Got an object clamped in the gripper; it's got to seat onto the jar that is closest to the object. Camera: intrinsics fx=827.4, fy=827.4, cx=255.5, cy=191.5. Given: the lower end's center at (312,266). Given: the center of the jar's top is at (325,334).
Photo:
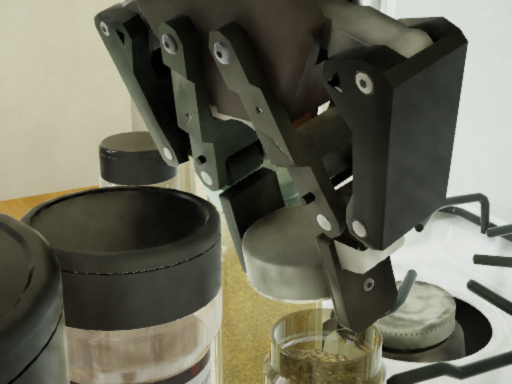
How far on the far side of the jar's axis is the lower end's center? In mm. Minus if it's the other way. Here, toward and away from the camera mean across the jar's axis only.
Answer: 1.2
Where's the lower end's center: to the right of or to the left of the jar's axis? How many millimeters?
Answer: Left, 5.1 mm
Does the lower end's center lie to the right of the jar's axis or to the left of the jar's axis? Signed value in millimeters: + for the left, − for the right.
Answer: 5.1
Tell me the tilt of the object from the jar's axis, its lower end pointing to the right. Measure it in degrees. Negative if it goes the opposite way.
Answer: 9
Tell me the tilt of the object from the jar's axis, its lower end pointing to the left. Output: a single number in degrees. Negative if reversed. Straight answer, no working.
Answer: -9
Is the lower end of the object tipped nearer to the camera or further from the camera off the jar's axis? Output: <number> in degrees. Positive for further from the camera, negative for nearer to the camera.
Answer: 7
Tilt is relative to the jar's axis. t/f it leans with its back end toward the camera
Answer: true
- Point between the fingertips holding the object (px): (319,293)
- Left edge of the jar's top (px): (269,331)
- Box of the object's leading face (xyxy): [247, 233, 379, 304]
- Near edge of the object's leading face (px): (312,303)
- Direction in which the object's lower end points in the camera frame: [0.16, 0.89, 0.43]
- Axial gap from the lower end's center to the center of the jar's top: 25.2 mm
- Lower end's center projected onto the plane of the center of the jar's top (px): (311,331)
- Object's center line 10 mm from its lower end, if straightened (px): (313,239)
